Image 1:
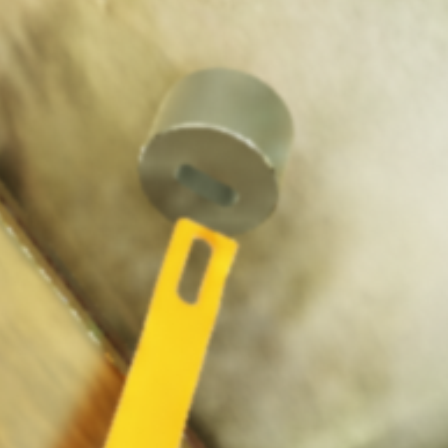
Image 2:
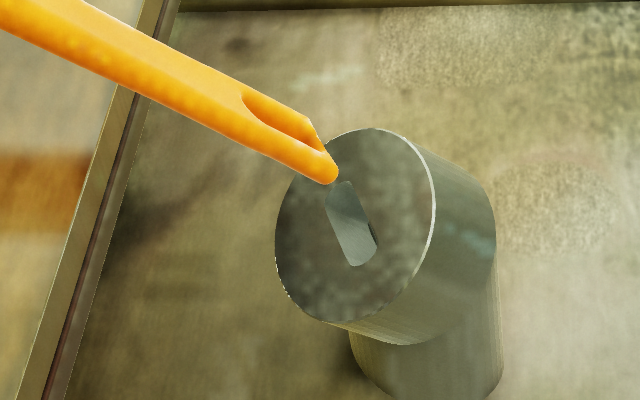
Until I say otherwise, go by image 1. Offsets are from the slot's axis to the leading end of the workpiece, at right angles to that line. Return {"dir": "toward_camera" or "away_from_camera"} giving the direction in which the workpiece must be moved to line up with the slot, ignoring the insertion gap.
{"dir": "away_from_camera"}
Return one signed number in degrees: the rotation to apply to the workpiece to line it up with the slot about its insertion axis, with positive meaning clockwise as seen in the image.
6
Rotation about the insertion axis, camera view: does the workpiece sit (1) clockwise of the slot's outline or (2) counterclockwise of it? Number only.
2
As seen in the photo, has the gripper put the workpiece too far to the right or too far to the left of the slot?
It has put it too far to the right.
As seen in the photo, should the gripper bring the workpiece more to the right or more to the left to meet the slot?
It should bring it more to the left.
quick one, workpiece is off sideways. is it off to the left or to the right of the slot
to the right
